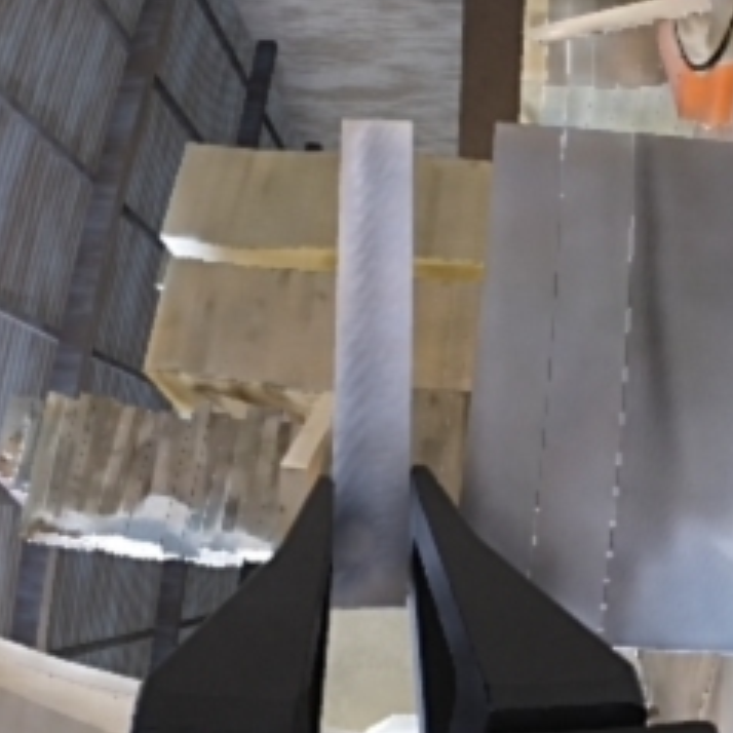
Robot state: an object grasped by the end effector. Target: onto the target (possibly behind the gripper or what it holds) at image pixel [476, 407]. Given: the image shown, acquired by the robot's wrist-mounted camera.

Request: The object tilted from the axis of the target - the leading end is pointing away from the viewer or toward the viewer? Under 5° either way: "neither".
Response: Away

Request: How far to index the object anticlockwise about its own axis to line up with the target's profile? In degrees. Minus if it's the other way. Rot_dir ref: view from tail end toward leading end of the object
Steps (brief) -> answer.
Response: Across its leading end, its midline runs from (390, 580) to (396, 192)
Matched to the target, that would run from (391, 581) to (395, 196)
So it's rolled about 3° clockwise
Answer: 3

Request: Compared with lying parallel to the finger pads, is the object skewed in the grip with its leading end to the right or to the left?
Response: Right

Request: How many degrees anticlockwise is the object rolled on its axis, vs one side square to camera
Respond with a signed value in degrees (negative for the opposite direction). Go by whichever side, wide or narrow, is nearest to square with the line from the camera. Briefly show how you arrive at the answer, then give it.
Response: Across its leading end, its midline runs from (390, 580) to (396, 192)
Square to the camera, that would run from (389, 576) to (398, 184)
So it's rolled about 7° anticlockwise
Answer: 7

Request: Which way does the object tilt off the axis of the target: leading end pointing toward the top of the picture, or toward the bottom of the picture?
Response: Up

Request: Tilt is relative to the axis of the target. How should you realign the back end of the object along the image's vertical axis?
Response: Tilt it up

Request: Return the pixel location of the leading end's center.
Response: (394, 380)

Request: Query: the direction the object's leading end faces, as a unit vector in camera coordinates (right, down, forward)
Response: [1.00, 0.03, 0.02]

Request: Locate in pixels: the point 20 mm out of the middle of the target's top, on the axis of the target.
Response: (397, 399)

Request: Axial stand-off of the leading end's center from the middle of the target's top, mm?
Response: 21.4 mm

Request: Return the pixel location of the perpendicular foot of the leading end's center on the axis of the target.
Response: (392, 398)
